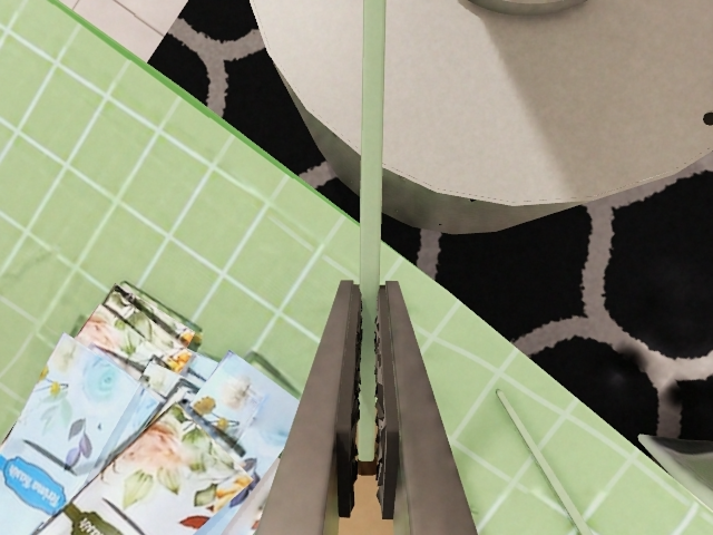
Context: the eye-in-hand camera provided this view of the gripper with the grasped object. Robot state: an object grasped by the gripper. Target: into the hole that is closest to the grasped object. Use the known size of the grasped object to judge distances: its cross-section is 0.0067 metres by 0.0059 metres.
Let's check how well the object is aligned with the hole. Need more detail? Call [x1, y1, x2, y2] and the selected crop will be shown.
[300, 370, 420, 490]
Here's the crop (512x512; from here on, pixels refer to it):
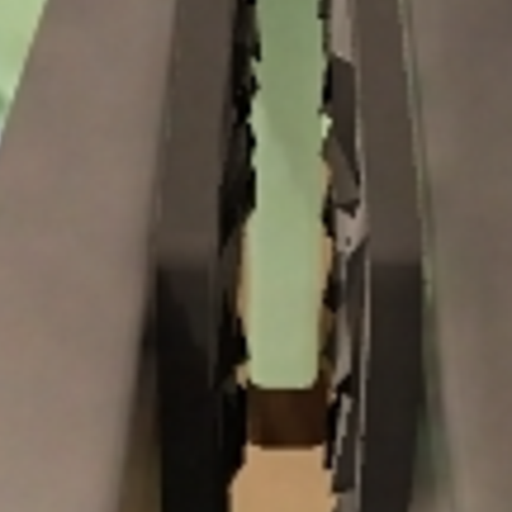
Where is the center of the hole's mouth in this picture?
(287,406)
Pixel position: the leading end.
(282,363)
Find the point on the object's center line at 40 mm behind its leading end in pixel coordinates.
(288,68)
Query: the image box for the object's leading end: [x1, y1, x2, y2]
[247, 332, 317, 395]
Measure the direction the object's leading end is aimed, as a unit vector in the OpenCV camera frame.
[0.00, 0.89, 0.45]
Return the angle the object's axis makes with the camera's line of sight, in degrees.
32°
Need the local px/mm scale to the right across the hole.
10.4
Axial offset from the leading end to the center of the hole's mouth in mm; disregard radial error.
3 mm
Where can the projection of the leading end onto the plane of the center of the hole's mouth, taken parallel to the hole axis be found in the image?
(284,378)
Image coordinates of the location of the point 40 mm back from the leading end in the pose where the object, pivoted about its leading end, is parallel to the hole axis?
(244,84)
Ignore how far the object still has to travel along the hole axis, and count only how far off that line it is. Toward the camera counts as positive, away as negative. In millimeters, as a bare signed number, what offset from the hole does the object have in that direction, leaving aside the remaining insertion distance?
-3
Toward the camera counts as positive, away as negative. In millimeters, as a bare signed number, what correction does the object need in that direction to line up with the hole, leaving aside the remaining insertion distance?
3
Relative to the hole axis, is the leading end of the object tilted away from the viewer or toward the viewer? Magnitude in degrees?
Toward, 2°
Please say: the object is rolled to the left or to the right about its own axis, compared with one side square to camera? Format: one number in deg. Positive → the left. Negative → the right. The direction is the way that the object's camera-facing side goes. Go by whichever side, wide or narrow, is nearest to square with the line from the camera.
0
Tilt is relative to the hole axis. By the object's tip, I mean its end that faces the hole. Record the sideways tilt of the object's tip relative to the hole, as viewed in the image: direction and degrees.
Left, 5°
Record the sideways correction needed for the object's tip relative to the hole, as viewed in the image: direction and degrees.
Right, 5°
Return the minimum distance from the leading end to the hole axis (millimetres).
3 mm
